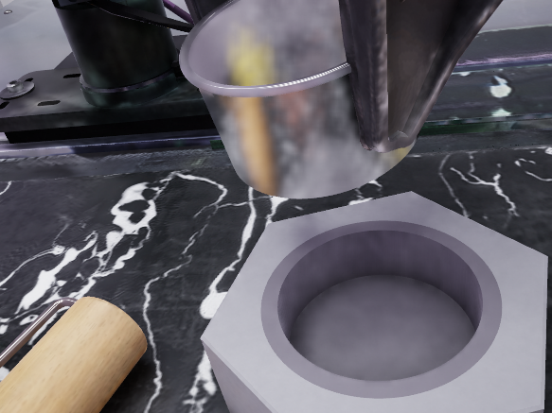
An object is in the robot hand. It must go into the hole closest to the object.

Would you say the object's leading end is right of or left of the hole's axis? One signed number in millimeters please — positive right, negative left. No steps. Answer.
-10.4

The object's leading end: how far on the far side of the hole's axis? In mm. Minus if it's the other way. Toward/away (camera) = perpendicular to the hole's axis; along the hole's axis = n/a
30.4

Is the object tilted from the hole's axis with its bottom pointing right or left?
right

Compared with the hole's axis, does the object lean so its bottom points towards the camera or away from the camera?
away

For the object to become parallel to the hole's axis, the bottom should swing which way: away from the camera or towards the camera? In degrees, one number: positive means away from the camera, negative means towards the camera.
-6

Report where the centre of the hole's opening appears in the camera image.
[376, 295]

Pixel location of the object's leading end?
[323, 130]

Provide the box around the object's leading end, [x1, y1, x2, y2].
[231, 75, 422, 198]

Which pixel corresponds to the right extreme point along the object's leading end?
[420, 109]

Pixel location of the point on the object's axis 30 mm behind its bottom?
[297, 37]

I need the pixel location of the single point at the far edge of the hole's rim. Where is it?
[367, 230]

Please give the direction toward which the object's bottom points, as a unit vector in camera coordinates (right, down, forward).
[0.25, 0.68, 0.69]

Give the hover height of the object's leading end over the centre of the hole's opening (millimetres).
39.4 mm

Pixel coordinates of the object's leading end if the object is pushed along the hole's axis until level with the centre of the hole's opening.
[336, 232]

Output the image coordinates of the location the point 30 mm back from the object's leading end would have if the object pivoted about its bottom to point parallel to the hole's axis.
[310, 29]

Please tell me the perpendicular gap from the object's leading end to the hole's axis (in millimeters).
32.2 mm
